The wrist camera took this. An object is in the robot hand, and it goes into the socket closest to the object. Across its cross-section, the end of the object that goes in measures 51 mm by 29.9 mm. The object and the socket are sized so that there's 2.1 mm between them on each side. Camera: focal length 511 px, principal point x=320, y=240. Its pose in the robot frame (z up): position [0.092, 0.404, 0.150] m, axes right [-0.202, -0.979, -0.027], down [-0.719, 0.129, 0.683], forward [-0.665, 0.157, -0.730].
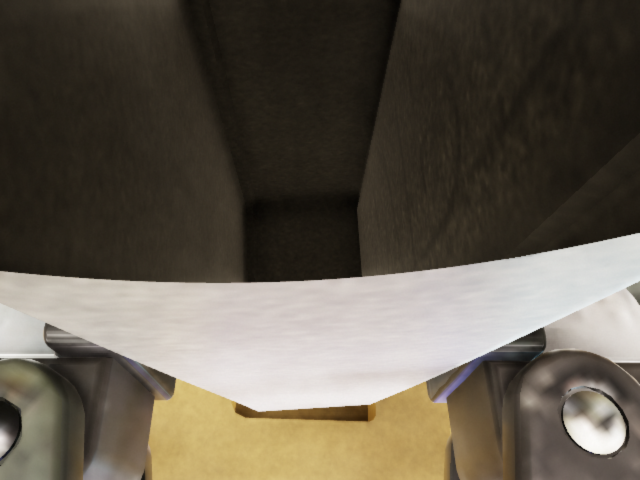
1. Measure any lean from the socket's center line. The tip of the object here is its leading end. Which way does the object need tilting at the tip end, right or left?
Left
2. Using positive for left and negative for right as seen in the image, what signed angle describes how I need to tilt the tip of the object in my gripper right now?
2.4°
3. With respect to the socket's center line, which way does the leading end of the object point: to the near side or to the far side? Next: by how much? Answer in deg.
9.5° to the far side
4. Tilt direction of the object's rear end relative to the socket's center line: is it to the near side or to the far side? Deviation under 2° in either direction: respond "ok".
near side
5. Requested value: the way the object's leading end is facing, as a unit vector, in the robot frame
[-0.88, 0.20, -0.44]
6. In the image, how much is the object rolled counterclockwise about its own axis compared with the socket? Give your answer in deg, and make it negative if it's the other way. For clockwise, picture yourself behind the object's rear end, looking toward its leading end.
4.7
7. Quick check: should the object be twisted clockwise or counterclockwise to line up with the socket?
clockwise
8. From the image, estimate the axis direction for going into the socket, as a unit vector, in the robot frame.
[-0.92, 0.27, -0.29]
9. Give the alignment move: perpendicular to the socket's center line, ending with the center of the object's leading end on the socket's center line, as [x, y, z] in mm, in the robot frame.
[0.0, -0.3, -0.4]
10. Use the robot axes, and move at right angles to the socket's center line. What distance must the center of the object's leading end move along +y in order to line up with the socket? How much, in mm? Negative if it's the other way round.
-0.3
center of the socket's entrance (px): x=307, y=304
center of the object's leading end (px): x=307, y=297
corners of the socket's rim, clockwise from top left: x=248, y=209, x=371, y=215, x=379, y=421, x=227, y=417
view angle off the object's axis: 14.4°
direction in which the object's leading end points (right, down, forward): [-0.01, 0.36, 0.93]
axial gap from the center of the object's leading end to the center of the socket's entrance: 5.4 mm
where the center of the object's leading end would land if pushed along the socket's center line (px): x=306, y=306
